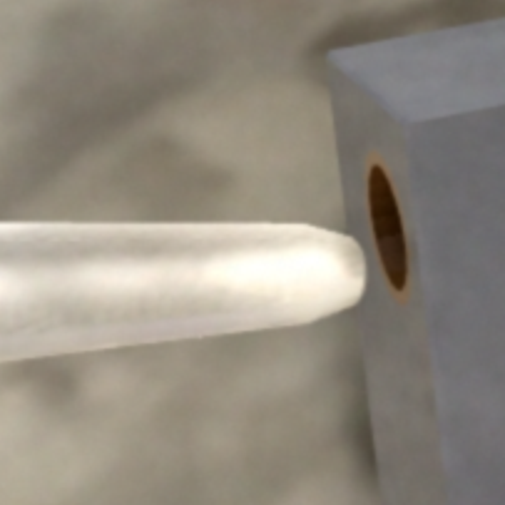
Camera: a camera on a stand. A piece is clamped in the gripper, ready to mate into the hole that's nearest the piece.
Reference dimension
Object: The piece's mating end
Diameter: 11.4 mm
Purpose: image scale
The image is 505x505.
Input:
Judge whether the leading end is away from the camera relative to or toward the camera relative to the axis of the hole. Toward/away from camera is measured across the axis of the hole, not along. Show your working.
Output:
Leading end at [358, 270], hole at [387, 227]
Gap along the axis ≈ 4.8 mm
Pushed straight in, it lands at [408, 260]
Its miss has a component of 13.7 px toward the camera
Scale that way ≈ 2.42 px/mm
Offset = 13.7 / 2.42 = 5.7 mm
Final answer: Toward

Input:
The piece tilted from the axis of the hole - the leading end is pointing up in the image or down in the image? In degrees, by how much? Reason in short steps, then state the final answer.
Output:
Leading end at [358, 270]
20 mm back along its center line: [148, 281]
If it were straight, that would be at [147, 313]
The difference has a component of 31.4 px up in the image
At about 11.02 px/mm, that's 31.4 / 11.02 = 2.8 mm
Its rear end leans asin(2.8 / 20) = 8° that way, so its leading end points down in the image
Final answer: 8 deg down

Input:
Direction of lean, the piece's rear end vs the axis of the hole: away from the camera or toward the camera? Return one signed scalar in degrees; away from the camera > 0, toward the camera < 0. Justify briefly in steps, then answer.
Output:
If it were straight, the piece would be seen about 78° from end-on
It's seen about 71° from end-on
Its rear end leans 78 - 71 = 7° toward the camera, so its leading end points away from the camera
Final answer: -7
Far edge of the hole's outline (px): [373, 231]
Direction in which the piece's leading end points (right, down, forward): [0.95, -0.04, 0.31]
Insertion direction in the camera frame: [0.96, -0.19, 0.21]
